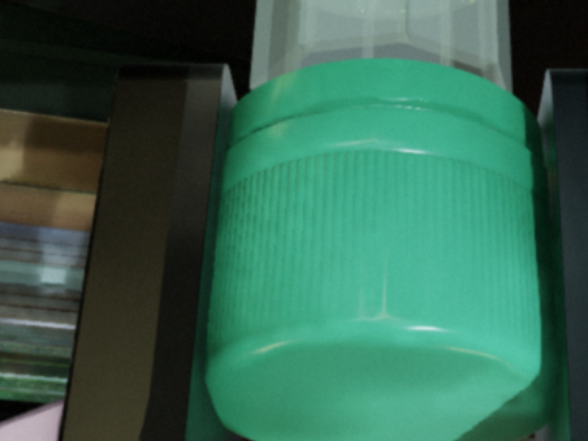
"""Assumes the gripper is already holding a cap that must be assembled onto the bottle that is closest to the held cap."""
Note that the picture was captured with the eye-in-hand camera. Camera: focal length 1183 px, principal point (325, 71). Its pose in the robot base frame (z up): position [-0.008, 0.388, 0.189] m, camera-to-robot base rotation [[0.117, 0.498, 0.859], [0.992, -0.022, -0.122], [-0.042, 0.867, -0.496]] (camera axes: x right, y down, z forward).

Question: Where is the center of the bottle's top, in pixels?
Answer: (382, 100)
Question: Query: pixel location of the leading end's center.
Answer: (379, 152)
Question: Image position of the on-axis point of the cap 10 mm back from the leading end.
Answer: (379, 273)
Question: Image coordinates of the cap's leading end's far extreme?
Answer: (378, 229)
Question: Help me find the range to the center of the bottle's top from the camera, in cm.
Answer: 9.0 cm
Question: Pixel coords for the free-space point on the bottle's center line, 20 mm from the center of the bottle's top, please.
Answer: (377, 359)
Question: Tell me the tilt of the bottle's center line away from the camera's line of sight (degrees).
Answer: 62
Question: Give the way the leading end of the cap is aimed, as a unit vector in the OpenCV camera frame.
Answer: [0.03, -0.81, 0.58]
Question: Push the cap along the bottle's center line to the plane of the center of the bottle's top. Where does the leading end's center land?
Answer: (380, 105)
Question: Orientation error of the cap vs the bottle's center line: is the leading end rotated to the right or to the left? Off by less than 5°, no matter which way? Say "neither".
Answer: neither
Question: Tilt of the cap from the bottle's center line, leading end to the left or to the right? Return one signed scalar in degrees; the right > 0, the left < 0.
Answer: -1
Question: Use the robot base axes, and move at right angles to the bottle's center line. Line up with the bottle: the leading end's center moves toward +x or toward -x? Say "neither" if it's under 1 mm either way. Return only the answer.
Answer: neither
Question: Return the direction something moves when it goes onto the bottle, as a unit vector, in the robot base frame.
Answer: [0.00, 0.00, -1.00]
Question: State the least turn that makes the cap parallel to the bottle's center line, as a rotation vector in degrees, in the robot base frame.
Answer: [1, 6, 0]
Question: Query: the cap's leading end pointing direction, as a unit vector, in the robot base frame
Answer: [0.10, -0.02, -0.99]
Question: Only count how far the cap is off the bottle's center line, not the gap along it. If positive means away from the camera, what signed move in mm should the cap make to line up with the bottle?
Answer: -0.7 mm
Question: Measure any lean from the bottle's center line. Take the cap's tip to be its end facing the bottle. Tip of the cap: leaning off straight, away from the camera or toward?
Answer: Away
